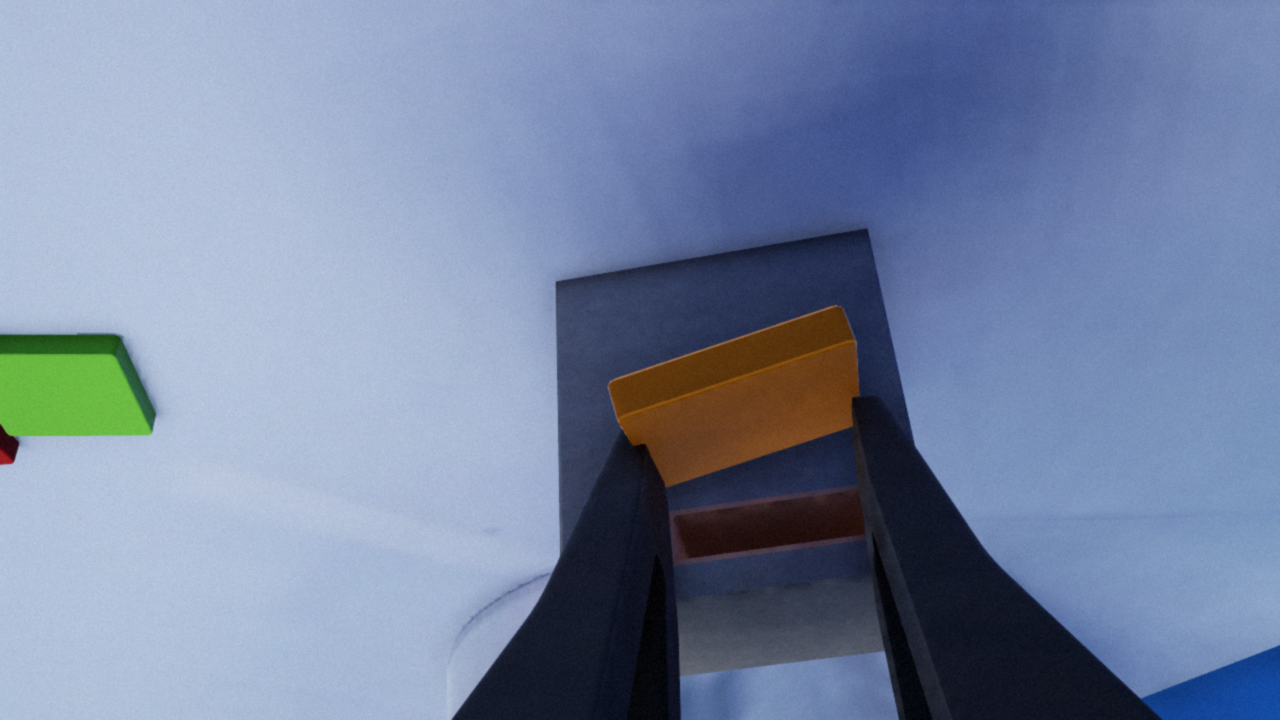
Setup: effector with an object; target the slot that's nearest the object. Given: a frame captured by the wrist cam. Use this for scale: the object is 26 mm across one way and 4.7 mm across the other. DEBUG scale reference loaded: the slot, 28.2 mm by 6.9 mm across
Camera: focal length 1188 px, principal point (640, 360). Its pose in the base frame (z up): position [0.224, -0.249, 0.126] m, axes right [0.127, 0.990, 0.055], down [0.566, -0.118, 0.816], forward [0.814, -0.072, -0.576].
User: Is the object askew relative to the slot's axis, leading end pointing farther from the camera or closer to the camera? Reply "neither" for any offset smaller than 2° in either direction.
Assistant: farther
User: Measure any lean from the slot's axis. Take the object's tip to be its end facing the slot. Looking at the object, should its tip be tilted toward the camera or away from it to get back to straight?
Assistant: toward
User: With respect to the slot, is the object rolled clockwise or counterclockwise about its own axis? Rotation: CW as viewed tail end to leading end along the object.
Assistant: counterclockwise
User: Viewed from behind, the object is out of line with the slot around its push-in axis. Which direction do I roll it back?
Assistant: Clockwise
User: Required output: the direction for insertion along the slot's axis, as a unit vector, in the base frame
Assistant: [1.00, 0.07, 0.00]
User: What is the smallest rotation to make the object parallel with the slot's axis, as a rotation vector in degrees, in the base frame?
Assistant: [1, -12, 0]
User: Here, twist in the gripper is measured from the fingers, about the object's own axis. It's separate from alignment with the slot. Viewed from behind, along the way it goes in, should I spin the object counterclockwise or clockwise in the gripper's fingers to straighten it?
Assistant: clockwise
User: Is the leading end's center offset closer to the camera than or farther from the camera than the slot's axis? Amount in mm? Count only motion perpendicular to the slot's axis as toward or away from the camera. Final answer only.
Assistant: closer, 0.4 mm
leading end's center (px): (754, 440)
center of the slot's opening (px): (774, 523)
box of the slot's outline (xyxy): [673, 487, 880, 560]
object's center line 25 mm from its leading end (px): (730, 364)
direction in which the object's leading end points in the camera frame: [0.19, 0.38, 0.91]
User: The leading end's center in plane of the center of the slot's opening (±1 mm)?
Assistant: no
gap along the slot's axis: 23.9 mm
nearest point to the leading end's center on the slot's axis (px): (753, 437)
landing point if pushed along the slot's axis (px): (774, 526)
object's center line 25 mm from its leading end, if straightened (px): (726, 322)
